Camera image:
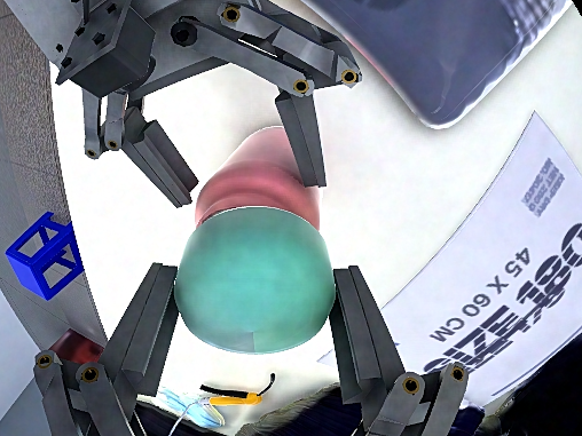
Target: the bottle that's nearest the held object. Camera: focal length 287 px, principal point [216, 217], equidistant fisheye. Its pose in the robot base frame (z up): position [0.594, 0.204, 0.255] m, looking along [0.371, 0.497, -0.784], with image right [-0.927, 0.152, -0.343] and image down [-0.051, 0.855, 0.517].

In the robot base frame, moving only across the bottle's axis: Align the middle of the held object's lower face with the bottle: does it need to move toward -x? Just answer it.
No

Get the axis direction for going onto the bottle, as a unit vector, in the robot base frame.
[0.00, 0.00, -1.00]

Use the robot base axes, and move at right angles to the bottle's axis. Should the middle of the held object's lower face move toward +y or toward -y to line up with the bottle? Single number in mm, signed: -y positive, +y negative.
1

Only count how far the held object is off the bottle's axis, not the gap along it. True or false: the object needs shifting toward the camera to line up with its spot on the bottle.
False

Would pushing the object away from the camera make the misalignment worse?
No

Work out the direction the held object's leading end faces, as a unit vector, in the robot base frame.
[0.22, -0.04, -0.97]

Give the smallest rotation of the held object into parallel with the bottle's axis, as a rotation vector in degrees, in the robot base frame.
[2, 13, 0]

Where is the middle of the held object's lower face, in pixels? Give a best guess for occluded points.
[255, 264]

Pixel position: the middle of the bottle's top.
[243, 249]

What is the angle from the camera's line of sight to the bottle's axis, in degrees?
41°

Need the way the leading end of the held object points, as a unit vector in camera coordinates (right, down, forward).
[0.13, -0.55, 0.83]

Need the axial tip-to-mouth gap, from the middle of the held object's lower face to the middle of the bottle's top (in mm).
10 mm

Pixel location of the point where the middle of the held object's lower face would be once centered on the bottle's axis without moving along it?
[238, 261]
